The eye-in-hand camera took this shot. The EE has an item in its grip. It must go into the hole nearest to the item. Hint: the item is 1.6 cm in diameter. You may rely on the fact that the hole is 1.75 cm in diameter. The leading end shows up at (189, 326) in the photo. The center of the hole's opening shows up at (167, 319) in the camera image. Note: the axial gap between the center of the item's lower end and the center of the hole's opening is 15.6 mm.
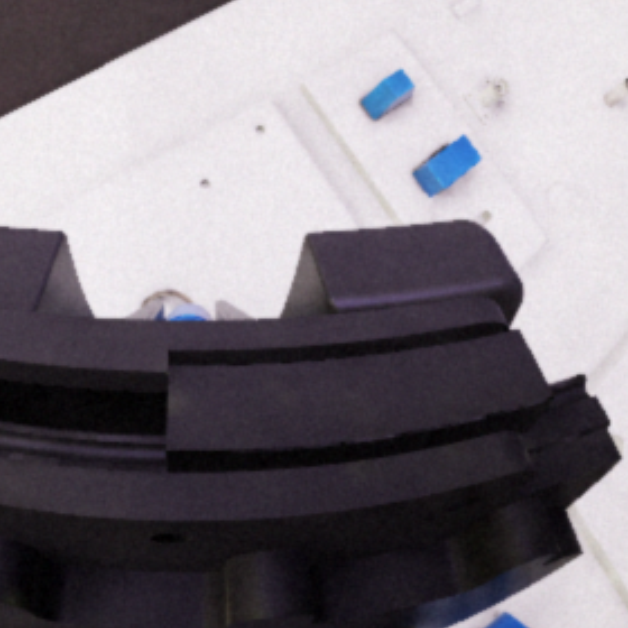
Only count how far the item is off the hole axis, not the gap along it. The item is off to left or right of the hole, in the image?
Right
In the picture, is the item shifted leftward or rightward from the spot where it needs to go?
It's shifted rightward.
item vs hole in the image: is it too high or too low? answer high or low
low
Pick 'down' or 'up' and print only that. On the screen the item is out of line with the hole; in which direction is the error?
down
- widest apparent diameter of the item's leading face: 50 px
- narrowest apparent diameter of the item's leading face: 47 px
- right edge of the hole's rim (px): (193, 319)
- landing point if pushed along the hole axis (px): (189, 326)
